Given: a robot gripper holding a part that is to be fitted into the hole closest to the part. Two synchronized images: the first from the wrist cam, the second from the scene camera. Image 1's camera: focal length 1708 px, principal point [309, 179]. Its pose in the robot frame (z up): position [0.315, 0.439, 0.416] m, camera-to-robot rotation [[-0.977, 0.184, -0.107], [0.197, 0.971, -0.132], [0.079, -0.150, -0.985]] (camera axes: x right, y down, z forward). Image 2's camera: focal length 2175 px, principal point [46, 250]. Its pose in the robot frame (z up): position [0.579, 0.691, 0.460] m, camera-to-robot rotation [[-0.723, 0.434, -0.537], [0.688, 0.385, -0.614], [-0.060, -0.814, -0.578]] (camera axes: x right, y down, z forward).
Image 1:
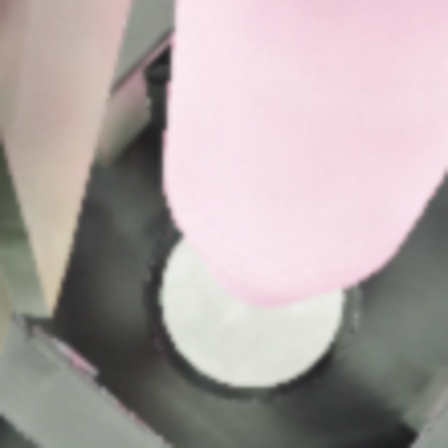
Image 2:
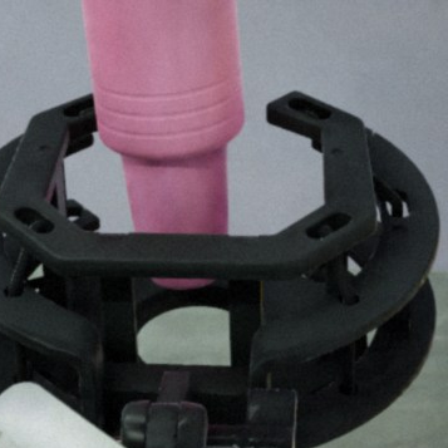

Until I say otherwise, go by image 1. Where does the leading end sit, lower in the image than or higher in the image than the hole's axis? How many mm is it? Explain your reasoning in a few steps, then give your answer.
Leading end at [265, 254], hole at [251, 294]
Gap along the axis ≈ 11.2 mm
Pushed straight in, it lands at [261, 262]
Its miss has a component of 32.4 px toward the top of the picture
Scale that way ≈ 6.65 px/mm
Offset = 32.4 / 6.65 = 4.9 mm
=> higher, 4.9 mm
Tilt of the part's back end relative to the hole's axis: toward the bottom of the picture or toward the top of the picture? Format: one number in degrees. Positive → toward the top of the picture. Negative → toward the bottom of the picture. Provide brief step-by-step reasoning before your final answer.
Leading end at [265, 254]
50 mm back along its center line: [305, 134]
If it were straight, that would be at [289, 207]
The difference has a component of 74.1 px toward the top of the picture
At about 8.55 px/mm, that's 74.1 / 8.55 = 8.7 mm
Its back end leans asin(8.7 / 50) = 10° that way, so its leading end points toward the bottom of the picture
=> 10
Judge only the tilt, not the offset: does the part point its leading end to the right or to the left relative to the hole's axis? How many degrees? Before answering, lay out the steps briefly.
Leading end at [265, 254]
50 mm back along its center line: [305, 134]
If it were straight, that would be at [289, 207]
The difference has a component of 17.1 px to the right
At about 8.64 px/mm, that's 17.1 / 8.64 = 2.0 mm
Its back end leans asin(2.0 / 50) = 2° that way, so its leading end points to the left
=> left, 2 degrees
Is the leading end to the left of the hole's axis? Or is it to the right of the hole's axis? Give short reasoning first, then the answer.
Leading end at [265, 254], hole at [251, 294]
Gap along the axis ≈ 11.2 mm
Pushed straight in, it lands at [261, 262]
Its miss has a component of 10.3 px to the right
Scale that way ≈ 6.67 px/mm
Offset = 10.3 / 6.67 = 1.5 mm
=> right
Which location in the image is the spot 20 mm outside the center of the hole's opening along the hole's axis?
[257, 282]
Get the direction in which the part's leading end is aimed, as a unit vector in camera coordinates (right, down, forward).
[-0.12, 0.32, 0.94]
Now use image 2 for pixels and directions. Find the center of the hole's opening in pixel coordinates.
[194, 327]
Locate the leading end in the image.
[186, 275]
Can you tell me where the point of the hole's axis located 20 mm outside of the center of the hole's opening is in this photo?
[192, 255]
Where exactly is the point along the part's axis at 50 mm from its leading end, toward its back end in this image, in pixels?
[165, 66]
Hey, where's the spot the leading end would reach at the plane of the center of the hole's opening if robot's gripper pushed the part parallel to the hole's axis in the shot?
[187, 314]
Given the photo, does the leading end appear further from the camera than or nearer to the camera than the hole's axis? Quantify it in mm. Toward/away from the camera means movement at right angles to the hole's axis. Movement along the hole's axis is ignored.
further, 4.9 mm
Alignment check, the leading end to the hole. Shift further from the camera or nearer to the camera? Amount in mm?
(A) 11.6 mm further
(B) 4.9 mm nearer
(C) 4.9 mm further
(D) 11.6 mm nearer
B
